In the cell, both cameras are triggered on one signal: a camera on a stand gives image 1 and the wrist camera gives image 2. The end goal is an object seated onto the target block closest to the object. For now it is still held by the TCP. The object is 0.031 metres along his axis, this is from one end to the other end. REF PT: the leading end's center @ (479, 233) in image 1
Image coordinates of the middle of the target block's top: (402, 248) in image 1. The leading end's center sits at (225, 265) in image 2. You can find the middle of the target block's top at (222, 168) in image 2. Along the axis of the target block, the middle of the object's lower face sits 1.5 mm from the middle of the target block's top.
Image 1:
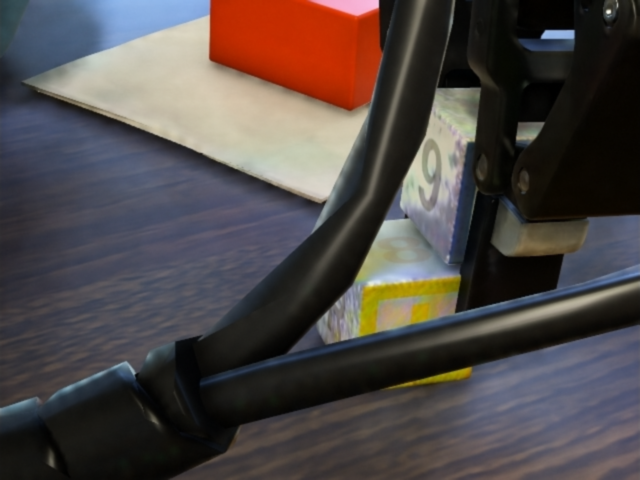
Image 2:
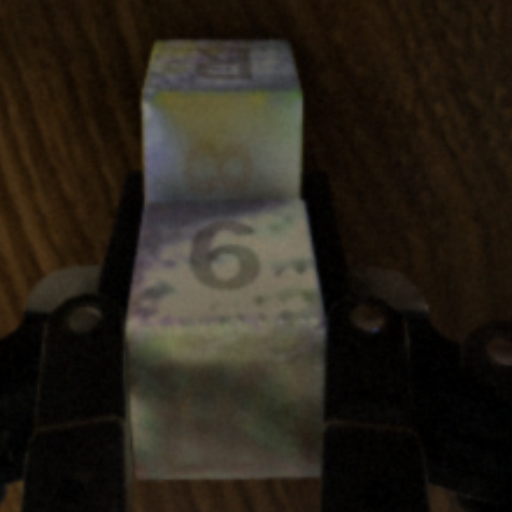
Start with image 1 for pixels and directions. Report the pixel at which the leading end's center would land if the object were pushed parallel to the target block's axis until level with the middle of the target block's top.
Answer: (479, 239)
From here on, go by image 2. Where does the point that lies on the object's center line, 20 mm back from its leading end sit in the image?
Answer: (226, 350)
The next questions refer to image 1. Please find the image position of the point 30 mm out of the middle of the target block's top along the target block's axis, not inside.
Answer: (412, 128)
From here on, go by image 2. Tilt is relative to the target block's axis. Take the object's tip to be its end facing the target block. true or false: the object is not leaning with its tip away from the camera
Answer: true
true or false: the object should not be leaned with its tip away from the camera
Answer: false
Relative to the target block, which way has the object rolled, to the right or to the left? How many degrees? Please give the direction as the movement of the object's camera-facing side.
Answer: 0.7° left
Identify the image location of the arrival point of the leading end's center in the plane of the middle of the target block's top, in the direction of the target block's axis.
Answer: (225, 260)
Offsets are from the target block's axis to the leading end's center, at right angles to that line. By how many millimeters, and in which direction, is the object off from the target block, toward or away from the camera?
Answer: 19.3 mm away from the camera
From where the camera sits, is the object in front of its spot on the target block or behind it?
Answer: behind
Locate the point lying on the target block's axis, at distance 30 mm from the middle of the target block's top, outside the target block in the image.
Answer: (223, 272)
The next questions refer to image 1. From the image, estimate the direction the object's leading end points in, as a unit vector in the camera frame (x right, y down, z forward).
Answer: [-0.11, 0.89, 0.45]
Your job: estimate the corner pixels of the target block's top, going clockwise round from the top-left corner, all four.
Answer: (321, 224), (438, 213), (486, 272), (362, 286)
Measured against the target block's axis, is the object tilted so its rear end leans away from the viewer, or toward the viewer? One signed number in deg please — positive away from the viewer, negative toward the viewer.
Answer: 1.2
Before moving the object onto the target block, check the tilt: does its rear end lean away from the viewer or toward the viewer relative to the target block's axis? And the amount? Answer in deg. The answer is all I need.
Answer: 1.2° away
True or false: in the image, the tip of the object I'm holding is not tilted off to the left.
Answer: False
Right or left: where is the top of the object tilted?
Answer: right
